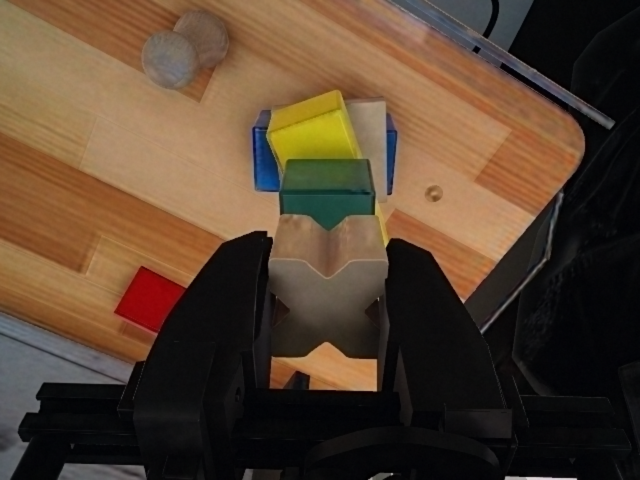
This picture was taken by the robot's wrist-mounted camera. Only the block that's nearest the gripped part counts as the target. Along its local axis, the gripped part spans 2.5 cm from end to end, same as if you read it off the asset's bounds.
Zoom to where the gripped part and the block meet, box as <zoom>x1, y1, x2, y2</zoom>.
<zoom>150, 70, 480, 400</zoom>
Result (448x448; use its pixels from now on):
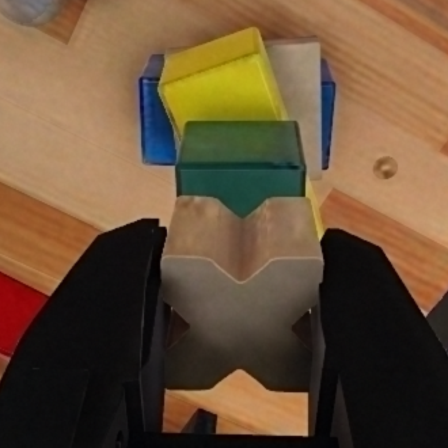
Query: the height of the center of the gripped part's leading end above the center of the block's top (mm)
32
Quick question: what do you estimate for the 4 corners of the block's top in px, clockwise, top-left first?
x=173, y=165, x=307, y=164, x=302, y=275, x=179, y=275
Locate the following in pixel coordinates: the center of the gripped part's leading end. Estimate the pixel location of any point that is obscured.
x=241, y=256
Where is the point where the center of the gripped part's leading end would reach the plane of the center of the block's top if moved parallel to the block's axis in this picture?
x=242, y=184
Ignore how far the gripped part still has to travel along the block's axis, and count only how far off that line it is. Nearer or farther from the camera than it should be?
nearer
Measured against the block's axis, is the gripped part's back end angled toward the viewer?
Yes
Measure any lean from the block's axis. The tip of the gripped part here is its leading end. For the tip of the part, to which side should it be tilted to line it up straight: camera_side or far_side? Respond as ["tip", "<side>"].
["tip", "camera_side"]
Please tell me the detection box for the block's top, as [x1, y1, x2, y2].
[173, 164, 307, 275]
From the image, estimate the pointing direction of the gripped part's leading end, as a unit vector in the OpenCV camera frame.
[0.02, -0.41, 0.91]
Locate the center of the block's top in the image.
x=240, y=222
